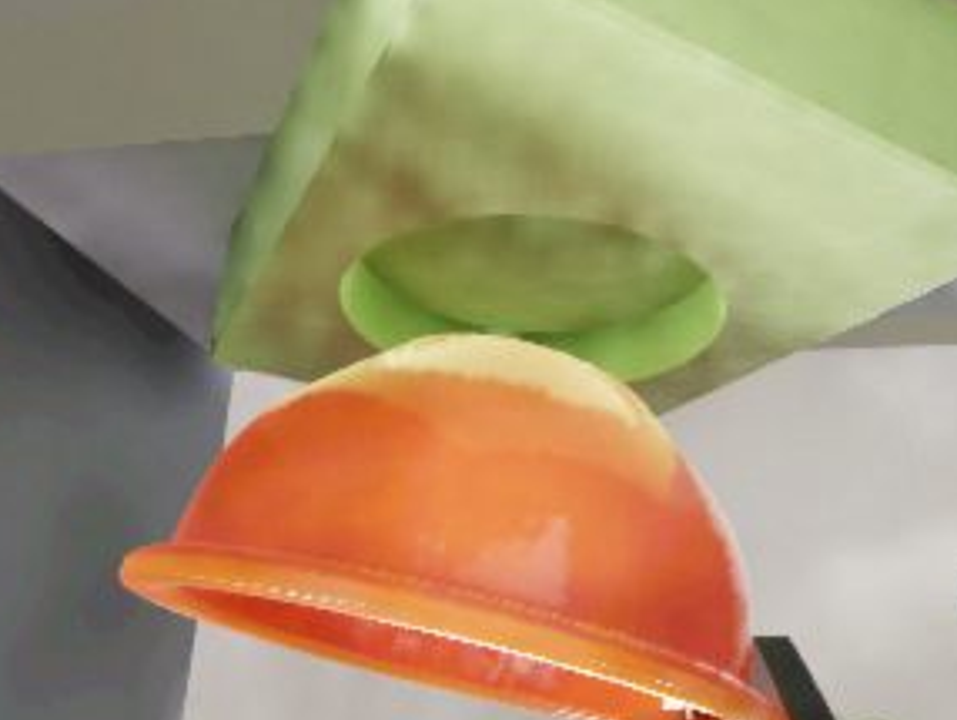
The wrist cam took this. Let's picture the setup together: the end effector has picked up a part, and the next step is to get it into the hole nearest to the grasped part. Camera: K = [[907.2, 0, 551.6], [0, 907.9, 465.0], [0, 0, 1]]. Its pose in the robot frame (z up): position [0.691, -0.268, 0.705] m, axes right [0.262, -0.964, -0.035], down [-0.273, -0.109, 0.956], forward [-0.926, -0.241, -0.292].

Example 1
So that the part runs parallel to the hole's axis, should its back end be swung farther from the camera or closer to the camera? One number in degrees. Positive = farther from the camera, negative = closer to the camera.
1

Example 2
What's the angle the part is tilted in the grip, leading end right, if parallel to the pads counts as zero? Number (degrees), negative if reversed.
12

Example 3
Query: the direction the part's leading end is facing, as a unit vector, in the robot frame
[0.02, -0.19, -0.98]

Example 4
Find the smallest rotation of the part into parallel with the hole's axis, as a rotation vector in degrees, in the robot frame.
[11, 1, 0]

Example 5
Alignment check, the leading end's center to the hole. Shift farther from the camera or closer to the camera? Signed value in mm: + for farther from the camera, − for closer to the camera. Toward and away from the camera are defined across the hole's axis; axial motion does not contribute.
15

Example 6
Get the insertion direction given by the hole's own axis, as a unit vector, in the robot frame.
[0.00, 0.00, -1.00]
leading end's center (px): (521, 396)
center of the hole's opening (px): (533, 319)
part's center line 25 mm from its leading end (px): (489, 521)
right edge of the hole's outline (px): (720, 329)
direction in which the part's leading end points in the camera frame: [0.22, -0.92, 0.32]
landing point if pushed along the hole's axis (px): (526, 284)
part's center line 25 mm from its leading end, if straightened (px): (514, 526)
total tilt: 11°
